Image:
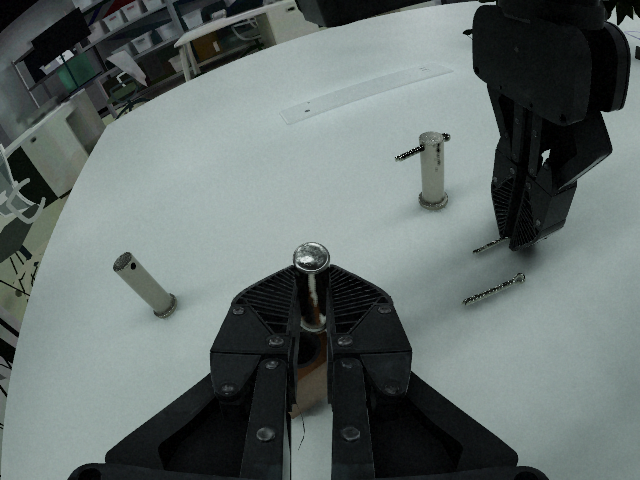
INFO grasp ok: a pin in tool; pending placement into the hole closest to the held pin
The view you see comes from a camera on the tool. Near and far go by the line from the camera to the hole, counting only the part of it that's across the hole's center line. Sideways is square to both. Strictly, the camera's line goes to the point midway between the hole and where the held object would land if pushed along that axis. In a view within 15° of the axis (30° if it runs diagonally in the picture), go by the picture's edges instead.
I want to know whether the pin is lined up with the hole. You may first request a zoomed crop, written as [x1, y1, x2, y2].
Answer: [200, 230, 370, 400]
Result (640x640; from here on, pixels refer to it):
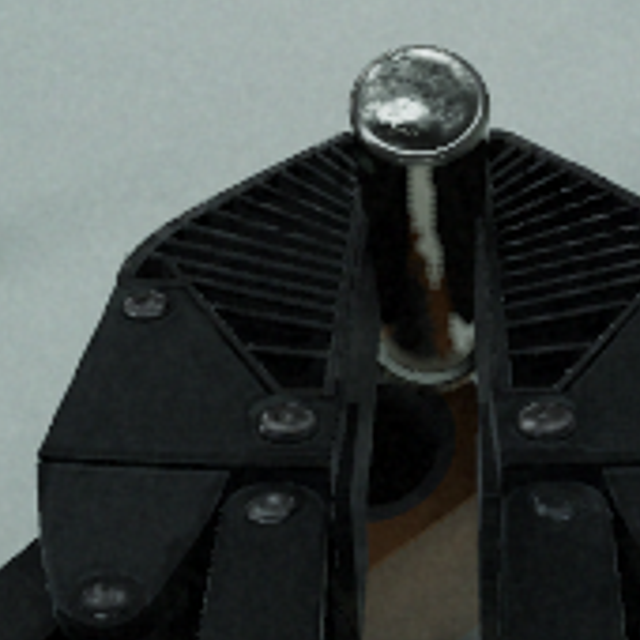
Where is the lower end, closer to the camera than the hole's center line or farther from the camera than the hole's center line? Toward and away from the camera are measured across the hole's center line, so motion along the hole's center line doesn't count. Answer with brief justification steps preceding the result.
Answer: Lower end at [429, 335], hole at [372, 444]
Gap along the axis ≈ 6.5 mm
Pushed straight in, it lands at [441, 356]
Its miss has a component of 39.9 px farther from the camera
Scale that way ≈ 5.96 px/mm
Offset = 39.9 / 5.96 = 6.7 mm
Answer: farther
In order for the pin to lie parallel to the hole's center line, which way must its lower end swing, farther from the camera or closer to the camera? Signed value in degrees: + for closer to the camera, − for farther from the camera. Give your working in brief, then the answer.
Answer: Lower end at [429, 335]
50 mm back along its center line: [422, 167]
If it were straight, that would be at [315, 116]
The difference has a component of 86.1 px closer to the camera
At about 6.93 px/mm, that's 86.1 / 6.93 = 12.4 mm
Its top leans asin(12.4 / 50) = 14° that way, so its lower end points farther from the camera
Answer: +14
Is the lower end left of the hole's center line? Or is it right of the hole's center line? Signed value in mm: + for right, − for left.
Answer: +15.0
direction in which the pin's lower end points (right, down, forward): [0.00, 0.57, 0.83]
